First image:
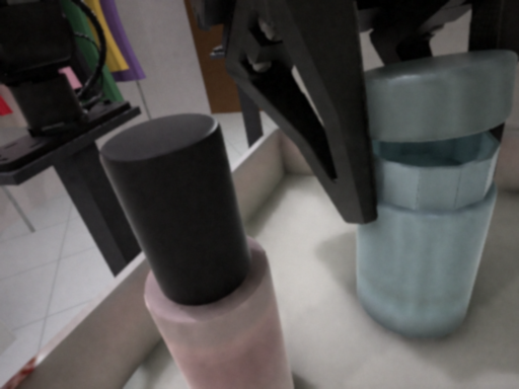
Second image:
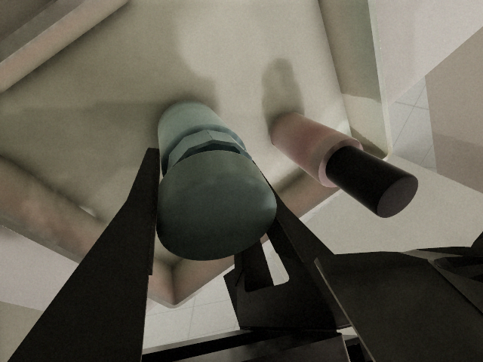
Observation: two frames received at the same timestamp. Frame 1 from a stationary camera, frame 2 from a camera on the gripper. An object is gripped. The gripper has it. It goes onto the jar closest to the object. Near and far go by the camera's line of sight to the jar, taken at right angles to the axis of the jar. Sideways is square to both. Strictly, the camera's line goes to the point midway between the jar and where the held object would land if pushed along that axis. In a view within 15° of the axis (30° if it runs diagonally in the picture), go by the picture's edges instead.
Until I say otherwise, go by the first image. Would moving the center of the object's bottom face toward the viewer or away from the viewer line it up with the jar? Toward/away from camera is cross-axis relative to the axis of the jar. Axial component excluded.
Toward
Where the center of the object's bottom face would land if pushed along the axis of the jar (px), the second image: (209, 189)
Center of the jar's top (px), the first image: (425, 140)
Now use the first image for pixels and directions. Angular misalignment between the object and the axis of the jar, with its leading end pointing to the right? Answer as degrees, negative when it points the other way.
5.5
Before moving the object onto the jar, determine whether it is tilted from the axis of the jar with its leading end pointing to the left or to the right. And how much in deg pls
5.5° right
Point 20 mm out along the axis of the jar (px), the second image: (228, 210)
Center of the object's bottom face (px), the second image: (212, 195)
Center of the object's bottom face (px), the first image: (423, 121)
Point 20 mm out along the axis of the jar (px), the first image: (433, 71)
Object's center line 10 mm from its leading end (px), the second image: (217, 213)
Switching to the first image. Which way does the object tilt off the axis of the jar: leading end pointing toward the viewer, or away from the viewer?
Toward
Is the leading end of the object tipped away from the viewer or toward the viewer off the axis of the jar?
Toward
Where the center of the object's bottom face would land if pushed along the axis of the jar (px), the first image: (421, 136)
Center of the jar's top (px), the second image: (214, 182)
